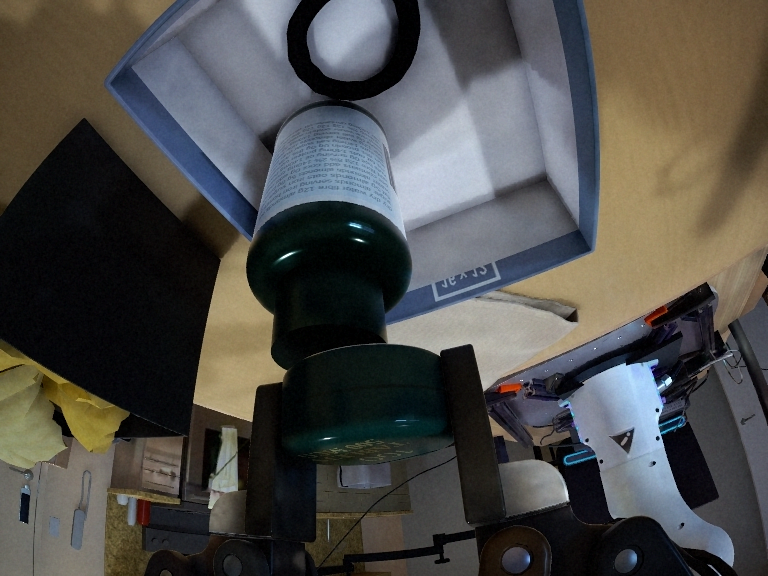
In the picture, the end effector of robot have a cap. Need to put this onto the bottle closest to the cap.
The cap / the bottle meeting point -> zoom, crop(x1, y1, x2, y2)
crop(180, 180, 530, 530)
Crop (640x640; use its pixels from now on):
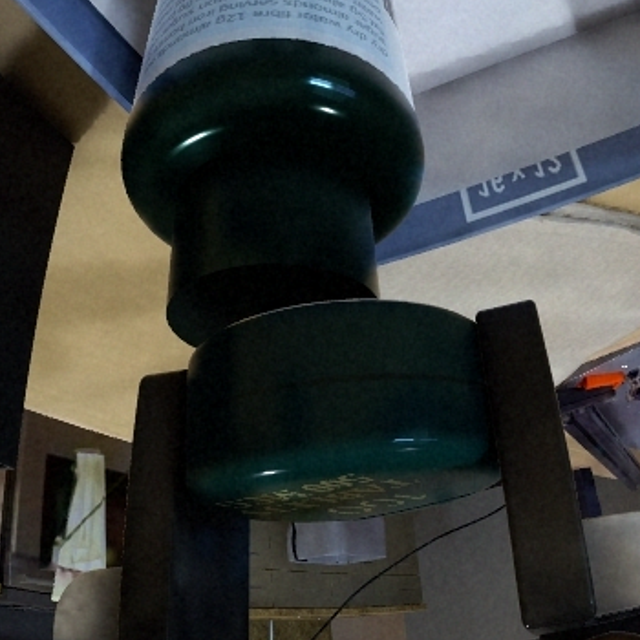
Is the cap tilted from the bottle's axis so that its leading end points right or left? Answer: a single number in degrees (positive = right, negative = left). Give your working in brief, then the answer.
Leading end at (339, 365)
10 mm back along its center line: (347, 438)
If it were straight, that would be at (345, 438)
The difference has a component of 1.6 px right
At about 8.02 px/mm, that's 1.6 / 8.02 = 0.2 mm
Its back end leans asin(0.2 / 10) = 1° that way, so its leading end points left
Answer: -1
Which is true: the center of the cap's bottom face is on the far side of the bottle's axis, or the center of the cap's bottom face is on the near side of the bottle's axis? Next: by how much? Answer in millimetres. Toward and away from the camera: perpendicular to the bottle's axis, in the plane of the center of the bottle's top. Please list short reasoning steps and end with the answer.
Leading end at (339, 365), bottle at (274, 321)
Gap along the axis ≈ 9.2 mm
Pushed straight on, it lands at (335, 304)
Its miss has a component of 13.9 px to the near side
Scale that way ≈ 3.31 px/mm
Offset = 13.9 / 3.31 = 4.2 mm
Answer: Near side, 4.2 mm
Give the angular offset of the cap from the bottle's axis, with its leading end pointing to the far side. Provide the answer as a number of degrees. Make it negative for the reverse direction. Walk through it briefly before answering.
Leading end at (339, 365)
10 mm back along its center line: (347, 438)
If it were straight, that would be at (345, 438)
The difference has a component of 0.6 px to the far side
At about 2.29 px/mm, that's 0.6 / 2.29 = 0.3 mm
Its back end leans asin(0.3 / 10) = 2° that way, so its leading end points to the near side
Answer: -2
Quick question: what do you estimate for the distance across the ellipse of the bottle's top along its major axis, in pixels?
216 px
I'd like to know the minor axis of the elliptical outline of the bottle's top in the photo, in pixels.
100 px
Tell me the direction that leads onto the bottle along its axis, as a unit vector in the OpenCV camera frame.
[-0.09, -0.79, 0.61]
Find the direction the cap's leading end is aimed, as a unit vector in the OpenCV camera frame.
[-0.11, -0.81, 0.58]
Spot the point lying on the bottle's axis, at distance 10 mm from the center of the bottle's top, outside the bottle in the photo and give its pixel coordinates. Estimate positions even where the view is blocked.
(275, 385)
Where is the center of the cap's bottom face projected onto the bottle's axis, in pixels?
(275, 380)
